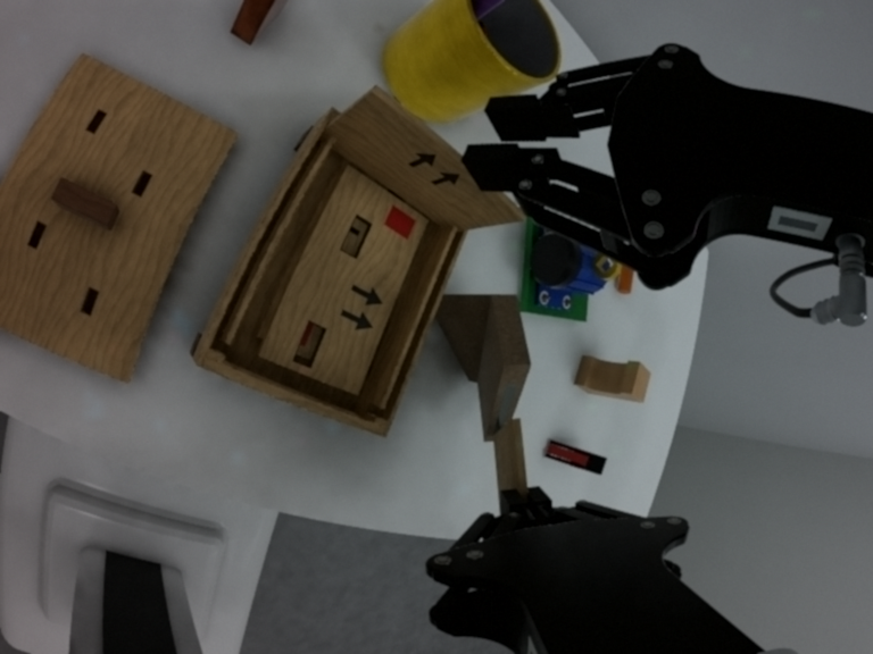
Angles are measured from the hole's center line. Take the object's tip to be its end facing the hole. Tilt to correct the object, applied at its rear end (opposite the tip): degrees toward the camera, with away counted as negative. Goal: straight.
15°
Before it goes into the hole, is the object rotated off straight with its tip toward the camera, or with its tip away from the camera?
It's rotated with its tip toward the camera.
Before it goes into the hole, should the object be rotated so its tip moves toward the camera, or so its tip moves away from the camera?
It should be rotated so its tip moves away from the camera.
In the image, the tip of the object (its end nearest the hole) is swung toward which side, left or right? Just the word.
right
